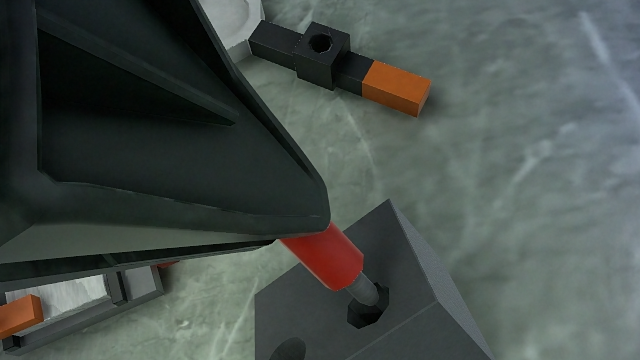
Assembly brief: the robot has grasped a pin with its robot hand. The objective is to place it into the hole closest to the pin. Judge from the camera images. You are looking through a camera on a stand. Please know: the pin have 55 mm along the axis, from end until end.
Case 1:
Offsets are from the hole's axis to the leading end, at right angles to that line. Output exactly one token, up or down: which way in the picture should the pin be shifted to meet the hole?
down

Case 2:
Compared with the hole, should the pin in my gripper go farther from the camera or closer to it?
It should go farther from the camera.

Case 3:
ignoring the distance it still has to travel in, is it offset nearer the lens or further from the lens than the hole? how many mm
nearer the lens, 3.1 mm

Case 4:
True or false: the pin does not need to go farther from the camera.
False
